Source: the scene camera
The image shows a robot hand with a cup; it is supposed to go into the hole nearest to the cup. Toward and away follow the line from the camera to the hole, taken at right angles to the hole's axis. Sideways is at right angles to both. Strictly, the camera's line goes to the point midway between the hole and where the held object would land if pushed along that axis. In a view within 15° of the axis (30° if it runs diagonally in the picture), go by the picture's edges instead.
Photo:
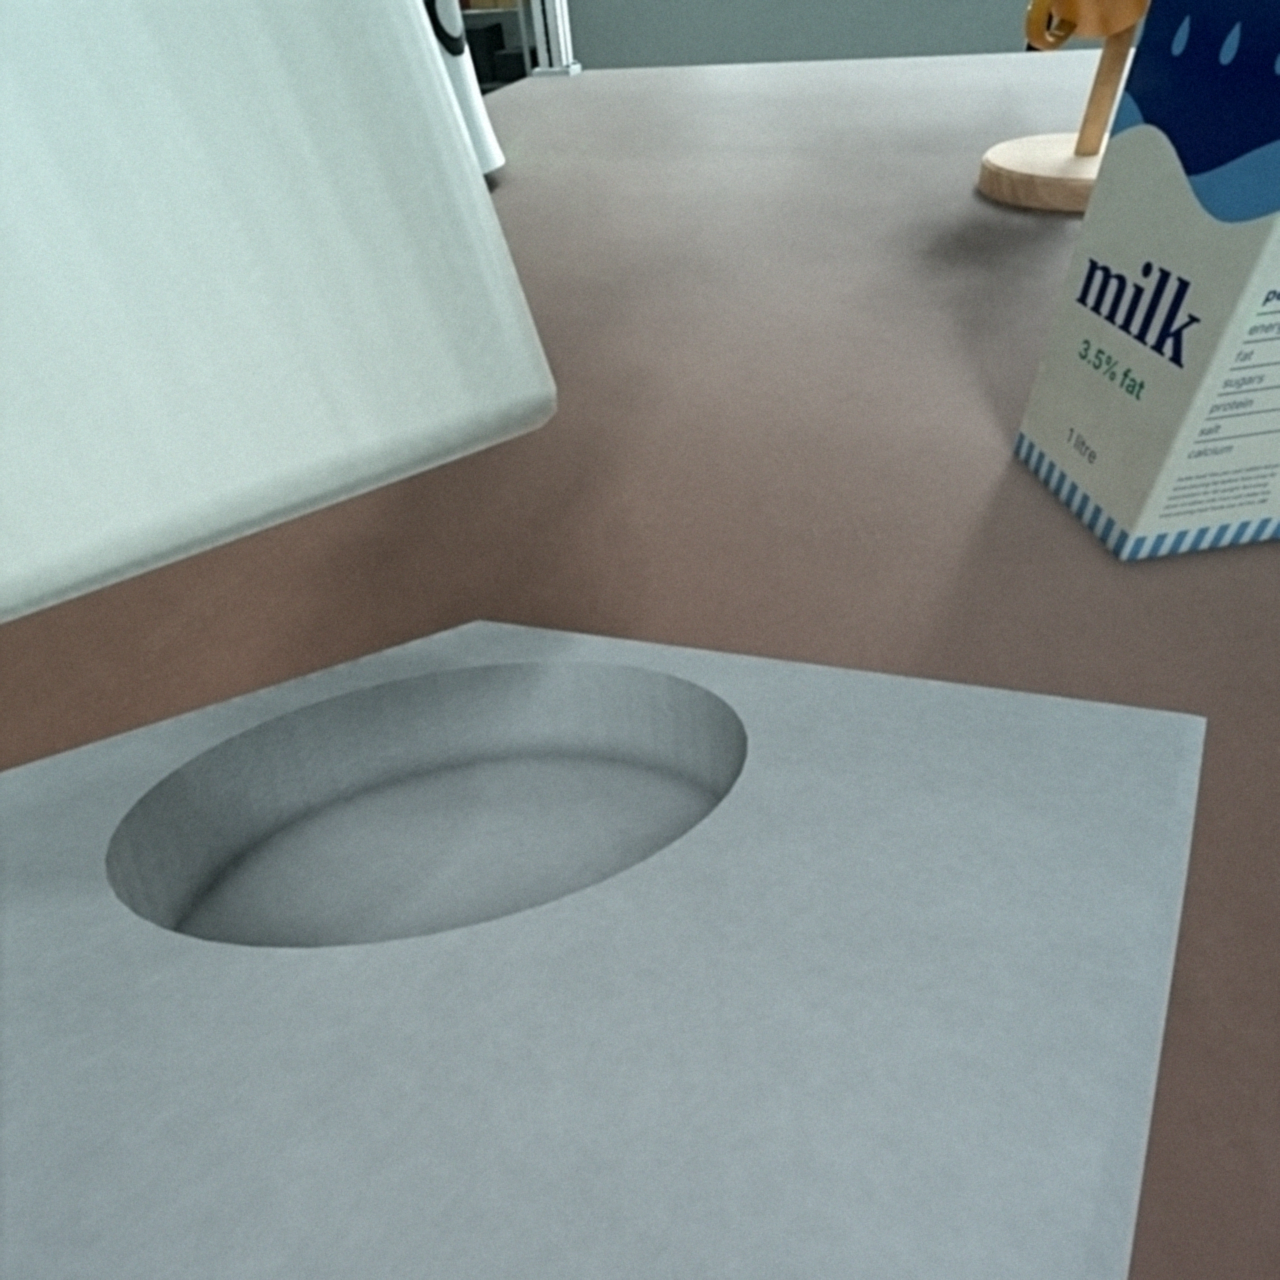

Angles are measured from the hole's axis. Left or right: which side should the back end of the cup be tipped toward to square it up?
Right
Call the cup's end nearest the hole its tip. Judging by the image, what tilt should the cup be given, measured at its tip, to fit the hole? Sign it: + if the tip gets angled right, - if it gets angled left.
-14°
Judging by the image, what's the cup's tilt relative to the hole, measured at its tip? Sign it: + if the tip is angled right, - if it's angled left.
14°
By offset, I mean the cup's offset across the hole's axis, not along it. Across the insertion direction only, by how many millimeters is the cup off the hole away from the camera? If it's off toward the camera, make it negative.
+15.0 mm
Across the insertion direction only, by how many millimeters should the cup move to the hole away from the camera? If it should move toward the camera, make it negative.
-15.0 mm
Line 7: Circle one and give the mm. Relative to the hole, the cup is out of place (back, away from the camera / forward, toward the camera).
Back, away from the camera, 15.0 mm
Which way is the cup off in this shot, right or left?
It's off to the left.
